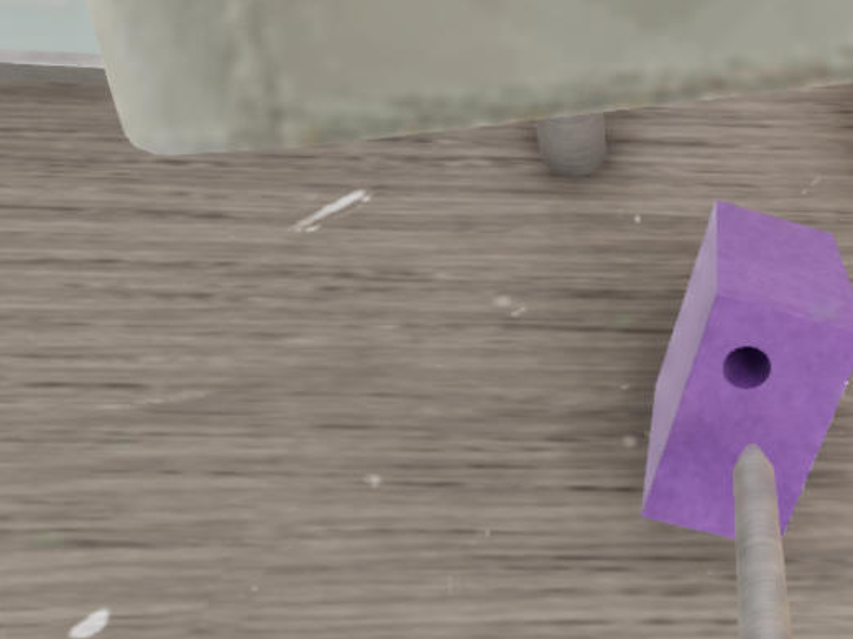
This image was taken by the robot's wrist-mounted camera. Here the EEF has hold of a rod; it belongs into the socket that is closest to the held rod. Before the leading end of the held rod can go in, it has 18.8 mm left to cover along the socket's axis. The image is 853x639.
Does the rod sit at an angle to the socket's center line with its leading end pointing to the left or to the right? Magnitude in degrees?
0.0°
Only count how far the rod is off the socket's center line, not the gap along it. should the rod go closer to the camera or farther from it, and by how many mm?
closer to the camera, 3 mm
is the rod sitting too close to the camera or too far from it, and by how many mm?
too far from the camera, 3 mm
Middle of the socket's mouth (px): (746, 367)
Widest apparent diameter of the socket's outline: 48 px
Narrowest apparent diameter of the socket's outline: 42 px
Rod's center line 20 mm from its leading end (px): (758, 537)
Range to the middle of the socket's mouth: 15.1 cm
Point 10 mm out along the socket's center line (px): (749, 398)
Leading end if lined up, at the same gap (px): (751, 429)
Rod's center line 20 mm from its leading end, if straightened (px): (758, 536)
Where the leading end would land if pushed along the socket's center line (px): (747, 385)
